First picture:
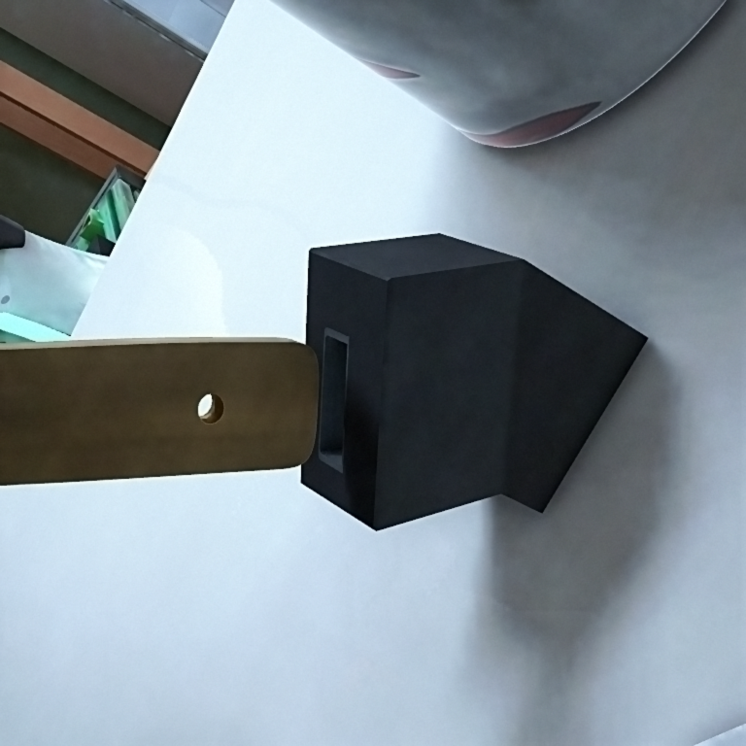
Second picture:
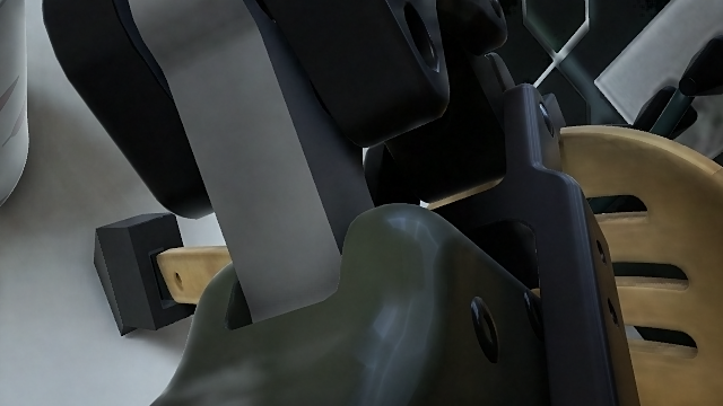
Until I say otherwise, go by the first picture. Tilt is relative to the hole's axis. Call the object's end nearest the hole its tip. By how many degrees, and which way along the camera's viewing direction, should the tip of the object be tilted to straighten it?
7° away from the camera

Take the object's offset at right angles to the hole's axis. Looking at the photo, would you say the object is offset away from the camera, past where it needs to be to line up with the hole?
No

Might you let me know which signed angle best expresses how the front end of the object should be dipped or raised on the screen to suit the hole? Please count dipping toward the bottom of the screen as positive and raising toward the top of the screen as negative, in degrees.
-9°

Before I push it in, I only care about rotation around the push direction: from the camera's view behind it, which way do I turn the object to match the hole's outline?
Clockwise

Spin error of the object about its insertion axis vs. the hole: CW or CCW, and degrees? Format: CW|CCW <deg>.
CCW 7
